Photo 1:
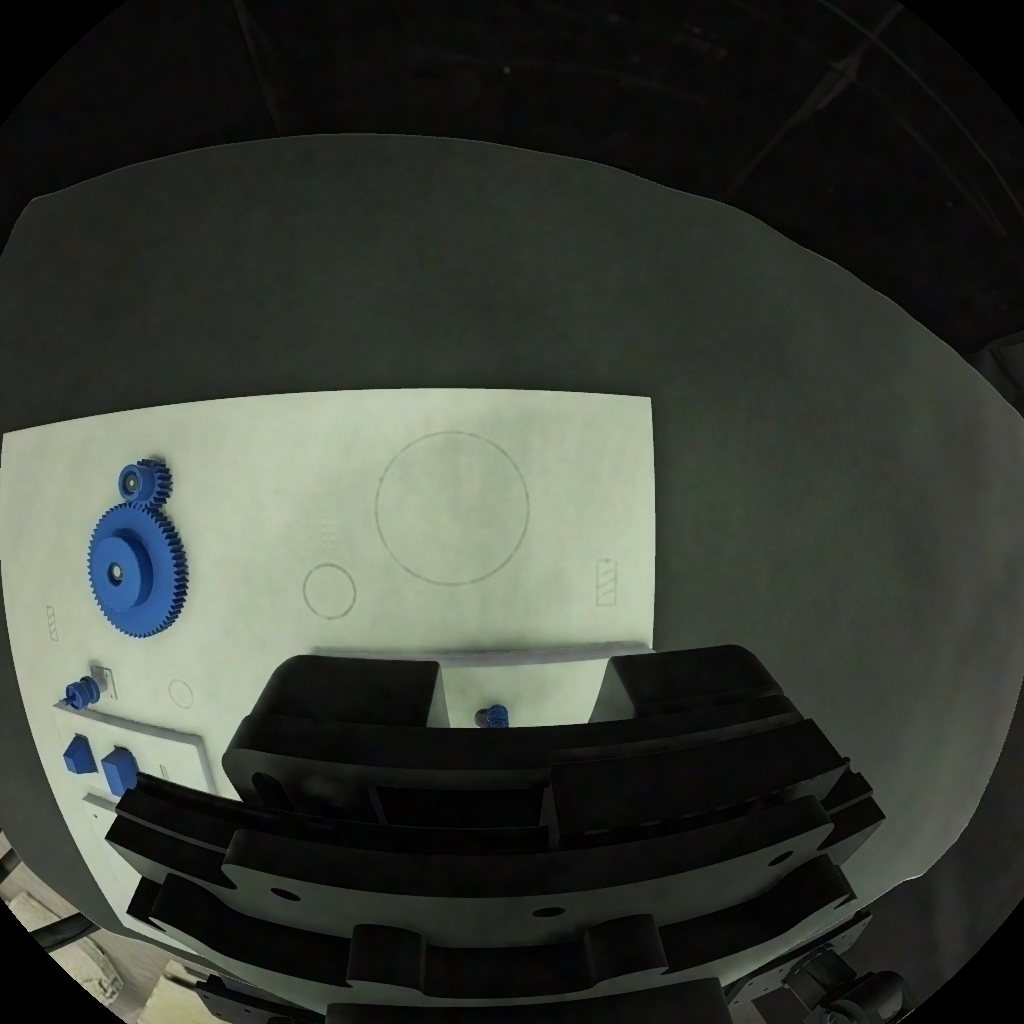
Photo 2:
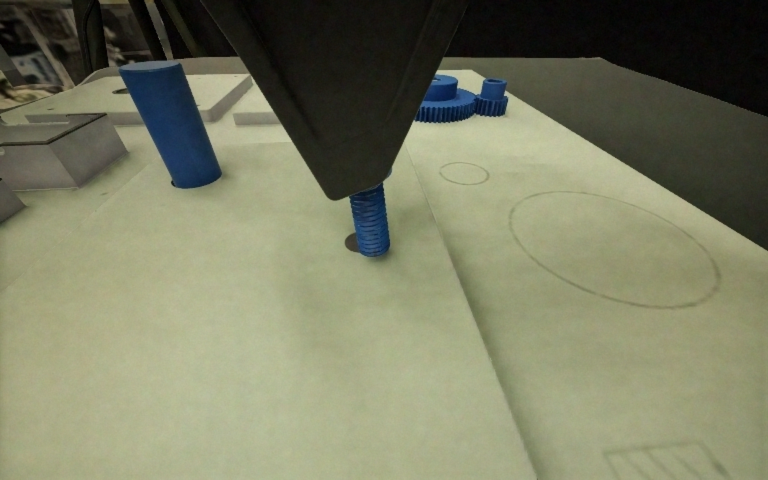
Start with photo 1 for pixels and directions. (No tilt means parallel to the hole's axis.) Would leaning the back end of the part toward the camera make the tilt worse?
No

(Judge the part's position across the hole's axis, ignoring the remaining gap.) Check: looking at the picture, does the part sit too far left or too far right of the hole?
Too far right

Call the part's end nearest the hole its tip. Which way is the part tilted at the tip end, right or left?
Right

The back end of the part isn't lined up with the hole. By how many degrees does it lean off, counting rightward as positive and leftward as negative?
-5°

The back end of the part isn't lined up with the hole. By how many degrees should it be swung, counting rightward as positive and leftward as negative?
+5°

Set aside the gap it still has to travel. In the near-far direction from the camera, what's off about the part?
It's too near the camera.

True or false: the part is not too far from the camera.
True

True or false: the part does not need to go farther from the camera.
False
